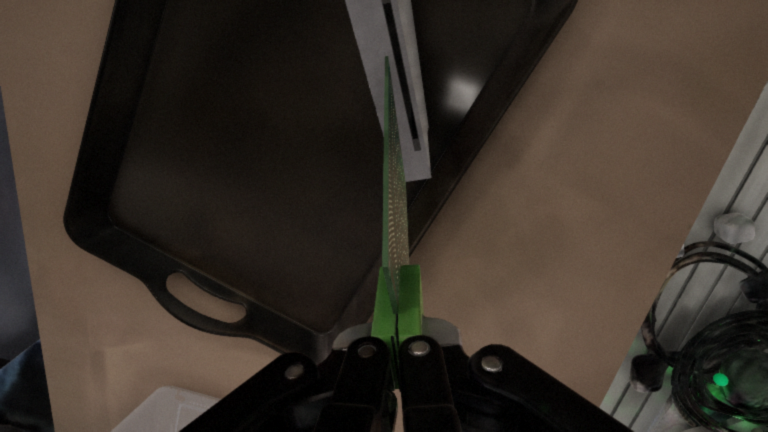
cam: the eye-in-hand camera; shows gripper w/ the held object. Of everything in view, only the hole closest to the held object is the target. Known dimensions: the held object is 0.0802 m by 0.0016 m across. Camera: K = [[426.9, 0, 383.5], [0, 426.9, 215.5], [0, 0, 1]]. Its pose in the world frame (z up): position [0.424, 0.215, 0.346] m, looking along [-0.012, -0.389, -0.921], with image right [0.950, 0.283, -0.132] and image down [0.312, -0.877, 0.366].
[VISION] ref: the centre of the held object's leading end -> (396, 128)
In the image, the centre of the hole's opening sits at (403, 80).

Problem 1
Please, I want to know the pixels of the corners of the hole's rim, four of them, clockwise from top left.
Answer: (383, 4), (390, 2), (418, 138), (412, 139)
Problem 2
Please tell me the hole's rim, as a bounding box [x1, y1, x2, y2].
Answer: [383, 2, 418, 139]
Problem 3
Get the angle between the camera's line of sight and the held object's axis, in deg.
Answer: 35 degrees
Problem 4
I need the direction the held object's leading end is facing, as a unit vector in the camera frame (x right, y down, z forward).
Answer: [0.01, -0.72, 0.69]
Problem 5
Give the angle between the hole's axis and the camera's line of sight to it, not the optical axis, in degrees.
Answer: 33 degrees
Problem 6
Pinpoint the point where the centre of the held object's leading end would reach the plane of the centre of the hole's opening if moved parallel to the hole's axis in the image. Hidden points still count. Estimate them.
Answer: (396, 103)
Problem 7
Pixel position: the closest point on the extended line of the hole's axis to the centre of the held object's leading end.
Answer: (403, 104)
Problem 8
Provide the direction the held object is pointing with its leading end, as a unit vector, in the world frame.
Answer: [-0.23, 0.37, -0.90]
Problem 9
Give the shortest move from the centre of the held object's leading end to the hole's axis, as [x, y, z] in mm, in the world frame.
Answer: [0.3, 13.5, 6.5]
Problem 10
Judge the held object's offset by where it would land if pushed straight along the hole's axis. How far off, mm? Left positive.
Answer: 4.0 mm
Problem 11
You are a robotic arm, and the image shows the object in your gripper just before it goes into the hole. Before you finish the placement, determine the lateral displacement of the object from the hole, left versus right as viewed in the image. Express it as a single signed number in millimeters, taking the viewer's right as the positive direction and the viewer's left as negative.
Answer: -4.0 mm
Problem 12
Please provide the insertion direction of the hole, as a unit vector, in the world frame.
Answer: [-0.24, 0.43, -0.87]
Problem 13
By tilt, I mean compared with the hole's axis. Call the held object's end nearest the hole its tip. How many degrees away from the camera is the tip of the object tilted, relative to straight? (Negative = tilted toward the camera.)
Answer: 4°
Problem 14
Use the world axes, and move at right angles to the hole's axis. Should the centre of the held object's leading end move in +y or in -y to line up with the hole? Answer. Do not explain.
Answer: +y
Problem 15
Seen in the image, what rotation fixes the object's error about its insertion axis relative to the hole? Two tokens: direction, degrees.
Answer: anticlockwise 5
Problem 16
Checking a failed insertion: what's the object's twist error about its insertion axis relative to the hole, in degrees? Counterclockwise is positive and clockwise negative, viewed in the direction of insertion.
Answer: -5°
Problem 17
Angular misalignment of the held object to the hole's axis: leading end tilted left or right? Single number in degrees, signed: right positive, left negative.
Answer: 0
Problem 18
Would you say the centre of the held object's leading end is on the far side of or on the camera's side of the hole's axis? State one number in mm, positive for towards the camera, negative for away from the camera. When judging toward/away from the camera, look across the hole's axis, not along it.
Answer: -14.4
